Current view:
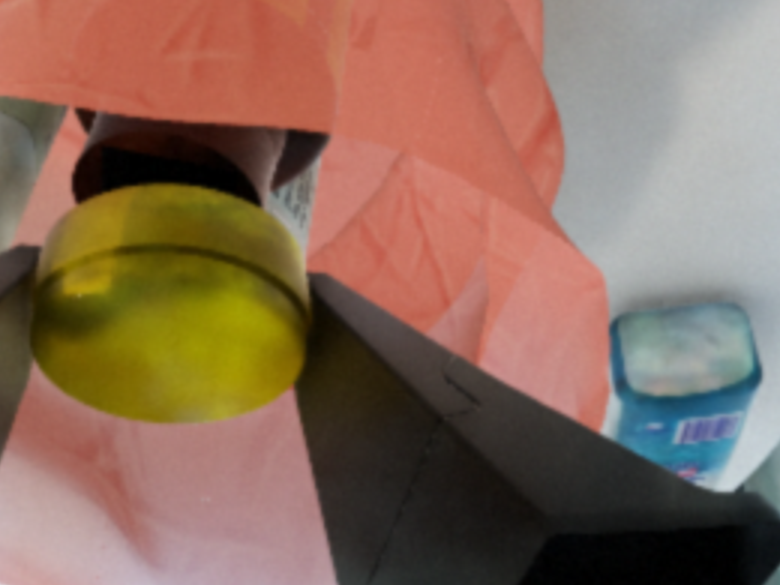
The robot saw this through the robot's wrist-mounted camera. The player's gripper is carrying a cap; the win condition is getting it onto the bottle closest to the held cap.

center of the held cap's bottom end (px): [172, 277]
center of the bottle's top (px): [165, 205]
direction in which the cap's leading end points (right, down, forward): [0.02, -0.76, 0.65]
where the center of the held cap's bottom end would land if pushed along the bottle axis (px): [190, 211]
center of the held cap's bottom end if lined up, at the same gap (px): [145, 270]
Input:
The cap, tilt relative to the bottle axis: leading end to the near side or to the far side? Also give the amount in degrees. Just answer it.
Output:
far side, 2°
